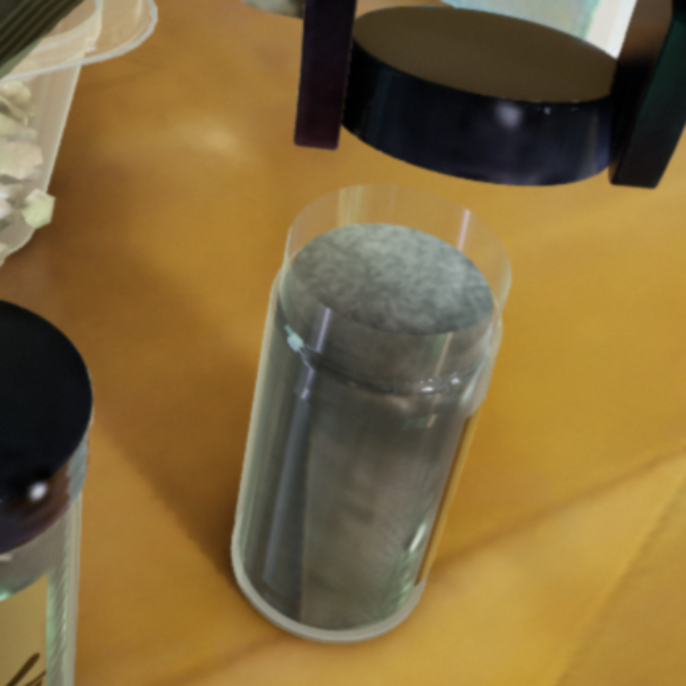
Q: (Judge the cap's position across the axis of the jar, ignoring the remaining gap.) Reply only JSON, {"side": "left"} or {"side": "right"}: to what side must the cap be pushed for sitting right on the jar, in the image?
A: {"side": "left"}

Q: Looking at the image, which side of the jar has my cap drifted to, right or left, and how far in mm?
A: Right, 6 mm

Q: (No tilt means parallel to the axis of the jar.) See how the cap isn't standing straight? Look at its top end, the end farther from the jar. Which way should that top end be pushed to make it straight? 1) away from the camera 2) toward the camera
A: 2

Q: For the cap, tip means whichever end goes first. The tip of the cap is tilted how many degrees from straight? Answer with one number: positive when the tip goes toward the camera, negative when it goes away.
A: +15°
